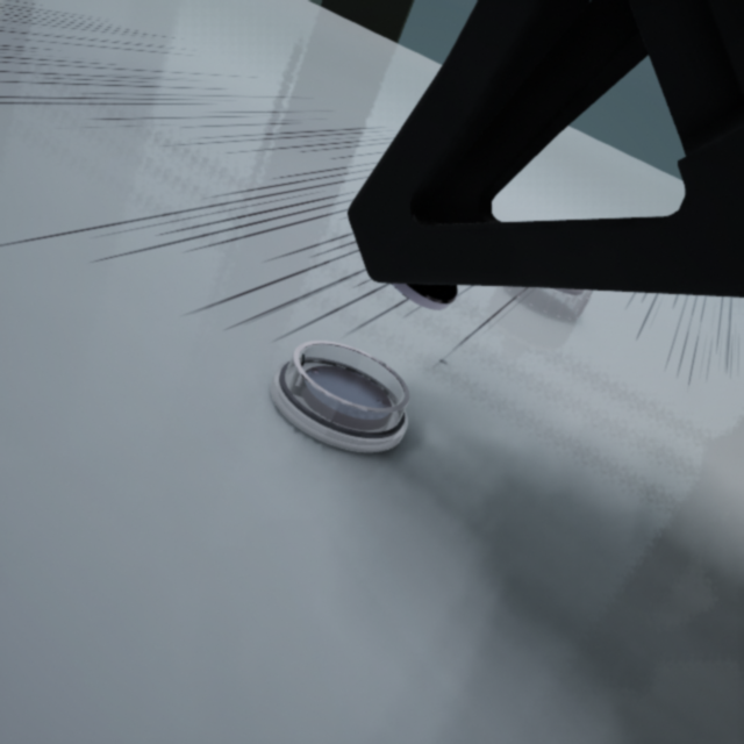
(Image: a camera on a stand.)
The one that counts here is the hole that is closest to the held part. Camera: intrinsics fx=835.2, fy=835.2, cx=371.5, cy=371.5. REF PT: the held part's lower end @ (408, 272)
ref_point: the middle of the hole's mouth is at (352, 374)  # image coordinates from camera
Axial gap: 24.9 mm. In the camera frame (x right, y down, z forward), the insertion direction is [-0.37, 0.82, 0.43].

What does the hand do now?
Swing the held part's top 18.2° to the left and 9.4° away from the viewer, pivoting on its leading end. Move the held part 1.9 mm to the left. Then push it straight in.
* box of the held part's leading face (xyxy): [366, 232, 447, 313]
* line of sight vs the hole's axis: 64.0°
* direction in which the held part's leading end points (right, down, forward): [-0.61, 0.58, 0.54]
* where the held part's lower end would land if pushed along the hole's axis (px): (360, 379)
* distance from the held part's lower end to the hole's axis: 2.0 mm
